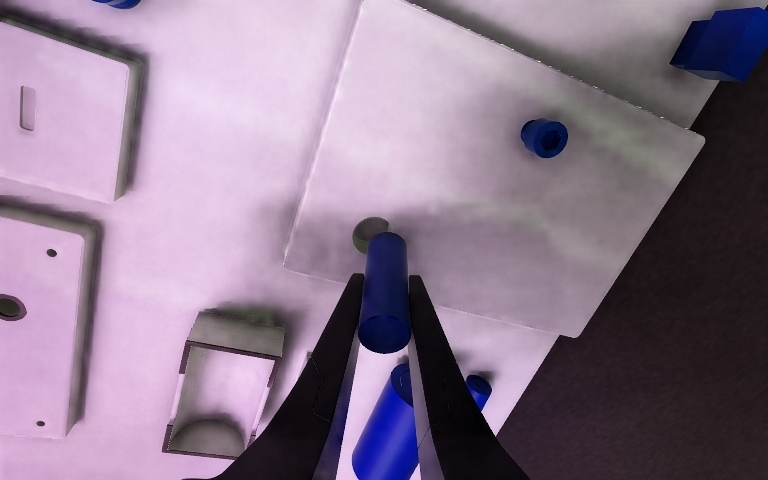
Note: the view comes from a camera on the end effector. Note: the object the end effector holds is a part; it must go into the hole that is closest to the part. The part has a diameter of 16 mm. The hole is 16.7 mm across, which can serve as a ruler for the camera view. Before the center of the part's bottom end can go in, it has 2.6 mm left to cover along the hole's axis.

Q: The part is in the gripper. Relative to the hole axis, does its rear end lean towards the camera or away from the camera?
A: away

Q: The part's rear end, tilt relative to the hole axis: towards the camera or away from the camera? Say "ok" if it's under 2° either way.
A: away

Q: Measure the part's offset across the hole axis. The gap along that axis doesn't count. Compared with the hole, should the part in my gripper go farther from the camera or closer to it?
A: It should go closer to the camera.

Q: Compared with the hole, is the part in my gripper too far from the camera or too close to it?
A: It's too far from the camera.
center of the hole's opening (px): (373, 236)
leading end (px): (387, 248)
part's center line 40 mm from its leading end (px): (385, 315)
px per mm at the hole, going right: 2.5
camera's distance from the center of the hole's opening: 16.4 cm
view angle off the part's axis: 33°
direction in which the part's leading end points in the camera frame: [0.02, -0.52, 0.85]
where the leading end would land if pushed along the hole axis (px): (386, 245)
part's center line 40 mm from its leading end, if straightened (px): (406, 304)
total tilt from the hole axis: 12°
